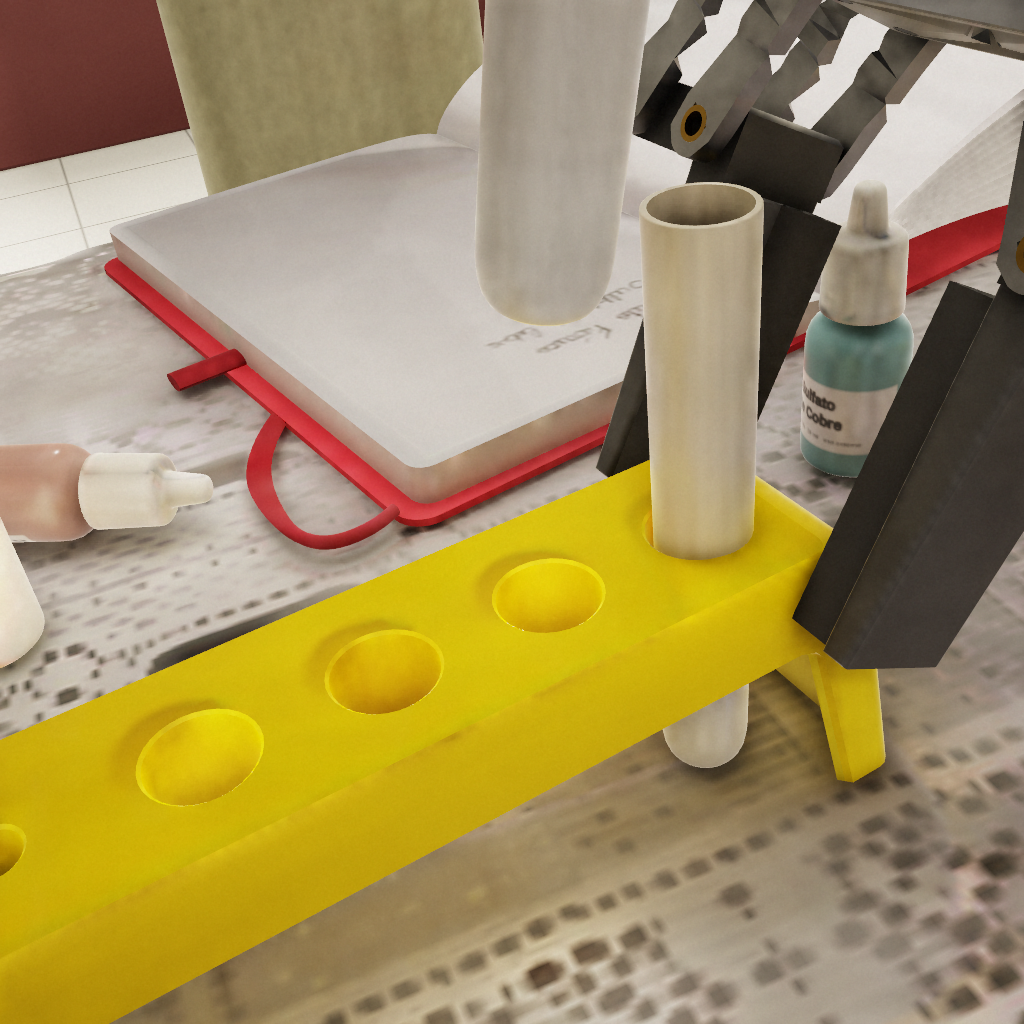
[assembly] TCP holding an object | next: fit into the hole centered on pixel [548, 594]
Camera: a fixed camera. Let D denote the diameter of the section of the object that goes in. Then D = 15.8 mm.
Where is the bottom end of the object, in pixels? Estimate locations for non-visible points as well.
(539, 307)
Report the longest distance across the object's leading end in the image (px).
114 px
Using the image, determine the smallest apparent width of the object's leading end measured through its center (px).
49 px
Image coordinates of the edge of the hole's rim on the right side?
(602, 588)
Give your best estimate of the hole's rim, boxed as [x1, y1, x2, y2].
[494, 560, 601, 630]
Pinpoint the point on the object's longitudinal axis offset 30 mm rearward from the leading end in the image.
(564, 36)
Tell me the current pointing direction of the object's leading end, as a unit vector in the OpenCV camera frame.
[-0.07, 0.81, 0.58]
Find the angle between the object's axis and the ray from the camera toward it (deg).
65 deg
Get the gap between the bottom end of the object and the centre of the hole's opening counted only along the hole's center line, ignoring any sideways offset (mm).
52 mm
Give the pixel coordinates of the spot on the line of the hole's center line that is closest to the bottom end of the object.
(512, 272)
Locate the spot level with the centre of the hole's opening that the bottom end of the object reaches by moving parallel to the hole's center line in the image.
(572, 638)
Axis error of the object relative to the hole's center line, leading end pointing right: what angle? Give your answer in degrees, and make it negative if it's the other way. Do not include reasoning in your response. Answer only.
-10
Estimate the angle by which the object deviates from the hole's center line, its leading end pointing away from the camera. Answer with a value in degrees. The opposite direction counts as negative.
-1
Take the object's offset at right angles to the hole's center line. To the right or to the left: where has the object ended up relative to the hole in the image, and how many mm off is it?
To the right, 3 mm
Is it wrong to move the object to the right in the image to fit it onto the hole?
Yes
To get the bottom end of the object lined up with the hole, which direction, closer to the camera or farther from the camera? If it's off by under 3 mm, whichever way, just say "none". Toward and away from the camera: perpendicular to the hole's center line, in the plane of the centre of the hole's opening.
farther
